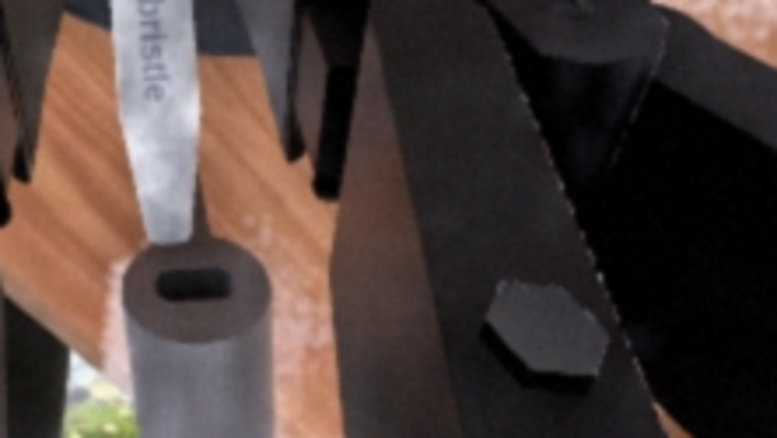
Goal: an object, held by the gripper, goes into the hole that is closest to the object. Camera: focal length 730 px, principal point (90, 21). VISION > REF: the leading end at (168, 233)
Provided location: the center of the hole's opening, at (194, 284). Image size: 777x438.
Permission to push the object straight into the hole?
No. Shift the object 4.3 mm right and 7.1 mm toward the camera. Then slide it straight in.

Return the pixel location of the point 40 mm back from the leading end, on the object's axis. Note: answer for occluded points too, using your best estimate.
(155, 64)

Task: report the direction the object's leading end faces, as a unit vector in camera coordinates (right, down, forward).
[0.11, 0.90, 0.43]

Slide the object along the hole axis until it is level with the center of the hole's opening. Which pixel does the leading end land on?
(171, 260)

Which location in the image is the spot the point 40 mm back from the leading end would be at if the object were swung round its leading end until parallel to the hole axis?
(152, 61)
